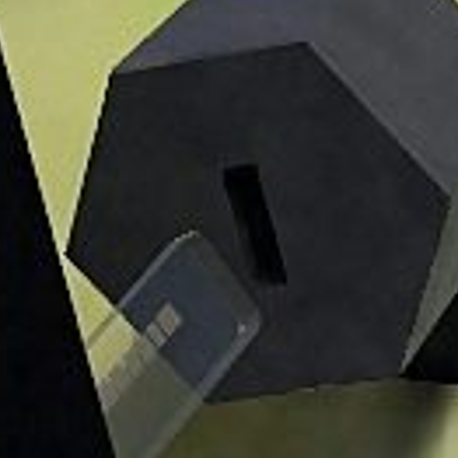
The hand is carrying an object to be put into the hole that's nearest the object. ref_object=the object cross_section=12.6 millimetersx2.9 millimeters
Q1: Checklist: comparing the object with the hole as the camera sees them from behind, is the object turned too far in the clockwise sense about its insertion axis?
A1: No
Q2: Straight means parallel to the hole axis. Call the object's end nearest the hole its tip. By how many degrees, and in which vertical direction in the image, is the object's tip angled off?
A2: 11° up
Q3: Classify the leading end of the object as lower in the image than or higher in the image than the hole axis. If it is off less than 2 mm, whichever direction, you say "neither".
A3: Lower
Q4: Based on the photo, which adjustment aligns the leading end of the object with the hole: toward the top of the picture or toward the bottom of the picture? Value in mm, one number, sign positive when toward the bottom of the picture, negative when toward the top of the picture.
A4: -2.7
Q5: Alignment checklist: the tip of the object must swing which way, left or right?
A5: left
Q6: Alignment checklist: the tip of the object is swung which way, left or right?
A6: right
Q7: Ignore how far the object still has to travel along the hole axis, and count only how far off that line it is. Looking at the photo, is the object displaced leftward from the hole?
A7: Yes
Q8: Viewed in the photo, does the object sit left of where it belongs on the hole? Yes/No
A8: Yes
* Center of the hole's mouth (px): x=254, y=226
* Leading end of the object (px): x=221, y=277
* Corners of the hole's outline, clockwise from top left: x=220, y=168, x=255, y=163, x=288, y=283, x=253, y=288
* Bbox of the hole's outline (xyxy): [220, 163, 288, 288]
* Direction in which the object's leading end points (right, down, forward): [0.33, -0.52, 0.79]
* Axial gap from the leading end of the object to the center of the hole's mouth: 8.5 mm
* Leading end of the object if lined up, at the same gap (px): x=230, y=253
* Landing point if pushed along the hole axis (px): x=245, y=249
